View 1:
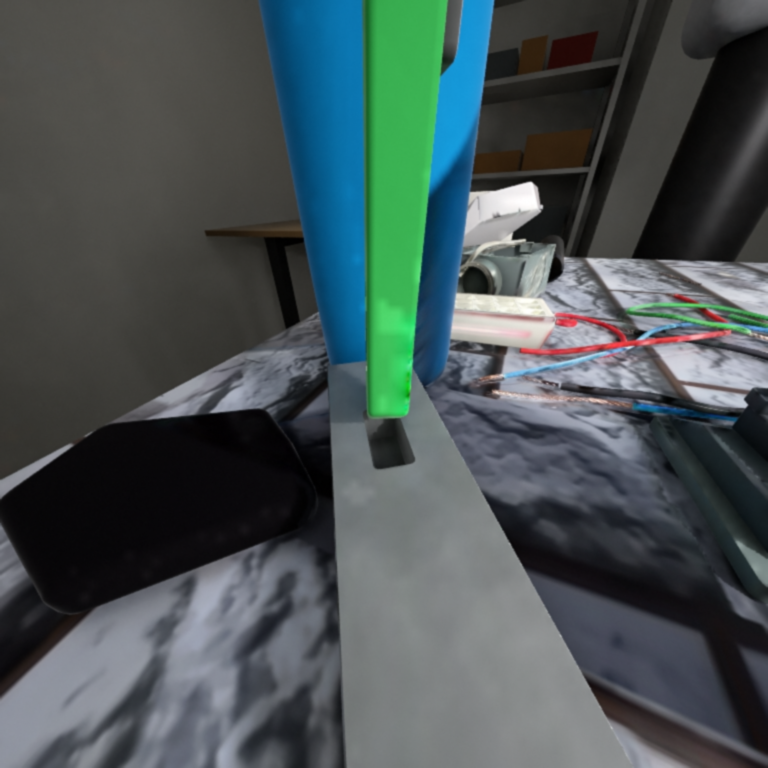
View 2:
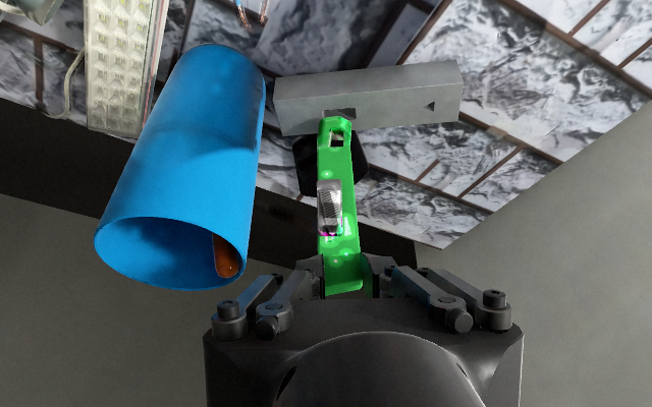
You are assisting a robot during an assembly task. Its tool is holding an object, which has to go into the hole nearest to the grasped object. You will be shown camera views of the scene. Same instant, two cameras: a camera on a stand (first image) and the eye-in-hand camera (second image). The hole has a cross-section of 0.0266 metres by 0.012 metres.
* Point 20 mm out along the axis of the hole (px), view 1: (384, 379)
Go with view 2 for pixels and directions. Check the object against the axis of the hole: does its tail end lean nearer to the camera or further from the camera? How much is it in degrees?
Nearer, 3 degrees
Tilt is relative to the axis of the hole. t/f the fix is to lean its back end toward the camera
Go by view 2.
false
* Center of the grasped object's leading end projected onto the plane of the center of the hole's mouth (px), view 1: (384, 425)
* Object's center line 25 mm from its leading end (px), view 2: (334, 141)
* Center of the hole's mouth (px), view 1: (386, 433)
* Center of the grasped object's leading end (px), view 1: (384, 409)
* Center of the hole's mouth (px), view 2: (339, 115)
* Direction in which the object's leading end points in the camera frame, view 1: [-0.03, 0.83, 0.55]
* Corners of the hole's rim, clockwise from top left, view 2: (321, 110), (355, 107), (356, 119), (323, 122)
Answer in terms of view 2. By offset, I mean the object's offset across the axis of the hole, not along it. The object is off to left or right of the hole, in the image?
Left
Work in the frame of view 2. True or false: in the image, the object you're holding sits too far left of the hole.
True
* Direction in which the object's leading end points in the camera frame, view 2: [0.01, -0.75, 0.67]
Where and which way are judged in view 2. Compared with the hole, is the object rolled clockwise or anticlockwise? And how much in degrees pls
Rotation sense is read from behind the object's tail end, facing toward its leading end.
Clockwise, 6 degrees
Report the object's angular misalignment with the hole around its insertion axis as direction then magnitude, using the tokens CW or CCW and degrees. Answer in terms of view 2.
CW 6
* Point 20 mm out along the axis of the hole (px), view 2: (339, 132)
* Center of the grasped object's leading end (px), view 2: (334, 120)
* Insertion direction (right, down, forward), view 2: [0.01, -0.78, 0.62]
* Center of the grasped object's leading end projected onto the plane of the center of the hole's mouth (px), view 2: (334, 115)
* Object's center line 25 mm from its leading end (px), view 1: (386, 334)
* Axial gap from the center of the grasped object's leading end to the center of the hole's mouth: 6.8 mm
